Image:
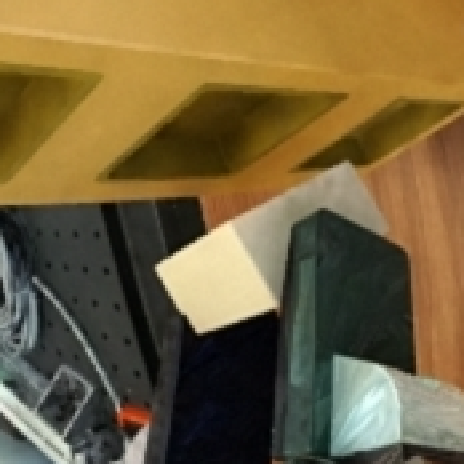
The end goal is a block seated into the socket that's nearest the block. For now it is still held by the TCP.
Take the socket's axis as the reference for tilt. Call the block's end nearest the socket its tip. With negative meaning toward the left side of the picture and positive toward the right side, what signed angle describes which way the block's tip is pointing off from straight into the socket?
-9°
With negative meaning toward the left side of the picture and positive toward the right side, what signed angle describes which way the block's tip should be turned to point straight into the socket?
+9°
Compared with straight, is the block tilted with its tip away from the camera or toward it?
It's tilted with its tip toward the camera.
